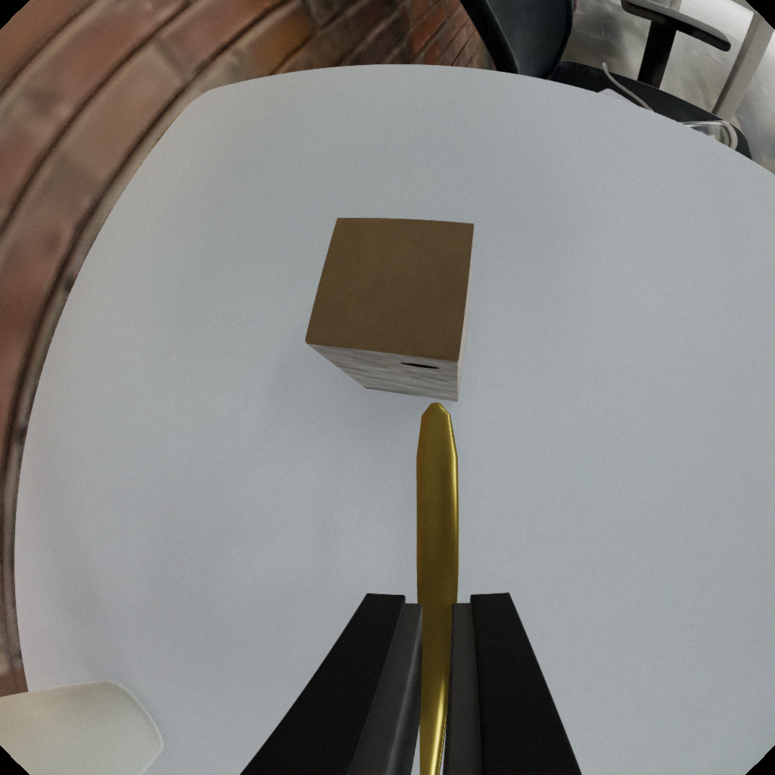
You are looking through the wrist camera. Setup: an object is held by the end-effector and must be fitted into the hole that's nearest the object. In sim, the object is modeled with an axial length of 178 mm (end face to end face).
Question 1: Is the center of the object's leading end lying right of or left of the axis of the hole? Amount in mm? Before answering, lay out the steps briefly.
Leading end at (435, 403), hole at (419, 365)
Gap along the axis ≈ 7.4 mm
Pushed straight in, it lands at (442, 361)
Its miss has a component of 21.3 px right
Scale that way ≈ 5.56 px/mm
Offset = 21.3 / 5.56 = 3.8 mm
Answer: Right, 3.8 mm

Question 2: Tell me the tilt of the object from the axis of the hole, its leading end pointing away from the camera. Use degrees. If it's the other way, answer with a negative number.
+2

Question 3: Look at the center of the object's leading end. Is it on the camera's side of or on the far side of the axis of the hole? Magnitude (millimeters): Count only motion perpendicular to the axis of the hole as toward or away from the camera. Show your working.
Leading end at (435, 403), hole at (419, 365)
Gap along the axis ≈ 7.4 mm
Pushed straight in, it lands at (442, 361)
Its miss has a component of 8.1 px towards the camera
Scale that way ≈ 1.31 px/mm
Offset = 8.1 / 1.31 = 6.2 mm
Answer: Camera's side, 6.2 mm

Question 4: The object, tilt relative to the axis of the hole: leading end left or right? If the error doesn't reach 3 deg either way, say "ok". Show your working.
Leading end at (435, 403)
50 mm back along its center line: (435, 676)
If it were straight, that would be at (383, 667)
The difference has a component of 51.2 px right
At about 5.49 px/mm, that's 51.2 / 5.49 = 9.3 mm
Its rear end leans asin(9.3 / 50) = 11° that way, so its leading end points left
Answer: Left
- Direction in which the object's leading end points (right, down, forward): [-0.01, -0.98, 0.21]
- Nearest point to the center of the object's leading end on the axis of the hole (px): (413, 404)
